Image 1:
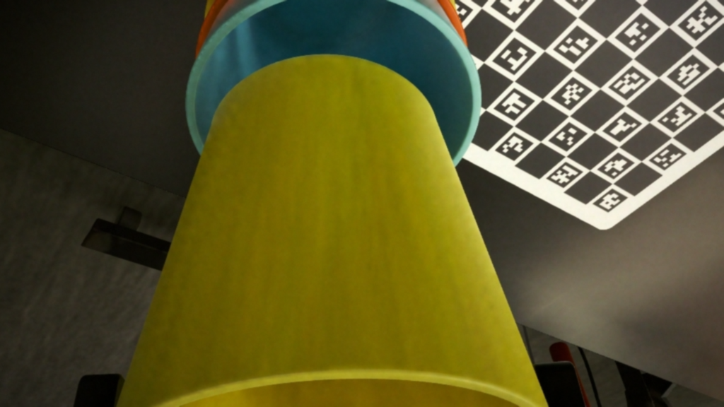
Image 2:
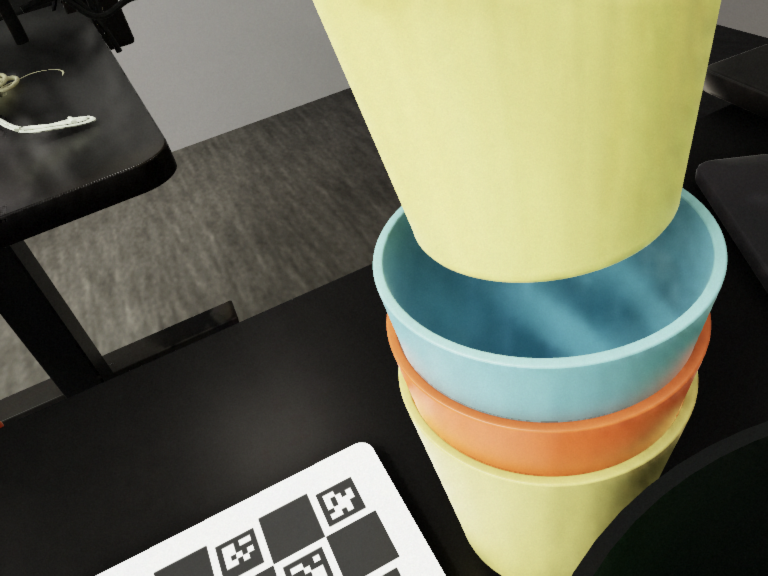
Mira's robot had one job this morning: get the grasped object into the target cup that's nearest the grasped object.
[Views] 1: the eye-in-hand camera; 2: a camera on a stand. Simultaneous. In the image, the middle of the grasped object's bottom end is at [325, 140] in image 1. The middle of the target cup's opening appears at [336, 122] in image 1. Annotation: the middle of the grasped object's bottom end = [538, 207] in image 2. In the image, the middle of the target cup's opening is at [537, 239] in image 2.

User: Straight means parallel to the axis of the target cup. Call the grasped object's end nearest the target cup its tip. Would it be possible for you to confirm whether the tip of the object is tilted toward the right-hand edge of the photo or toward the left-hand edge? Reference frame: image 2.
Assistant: It is tilted toward the right-hand edge.

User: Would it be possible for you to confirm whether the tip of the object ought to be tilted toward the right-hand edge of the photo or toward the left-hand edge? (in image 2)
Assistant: It ought to be tilted toward the left-hand edge.

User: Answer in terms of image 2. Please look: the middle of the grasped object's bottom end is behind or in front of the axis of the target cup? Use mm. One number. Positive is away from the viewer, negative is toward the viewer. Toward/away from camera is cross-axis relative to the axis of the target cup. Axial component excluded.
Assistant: 3.1

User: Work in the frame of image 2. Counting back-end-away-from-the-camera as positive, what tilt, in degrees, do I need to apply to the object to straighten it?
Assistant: -2 degrees

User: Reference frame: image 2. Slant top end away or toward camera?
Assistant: toward
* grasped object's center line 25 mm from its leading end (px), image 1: [327, 217]
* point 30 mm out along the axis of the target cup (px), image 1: [341, 202]
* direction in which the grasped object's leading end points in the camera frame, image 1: [-0.06, -0.78, 0.62]
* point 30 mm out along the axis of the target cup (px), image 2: [536, 120]
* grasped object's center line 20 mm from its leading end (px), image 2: [529, 126]
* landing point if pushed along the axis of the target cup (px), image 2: [539, 231]
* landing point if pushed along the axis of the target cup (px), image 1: [324, 124]
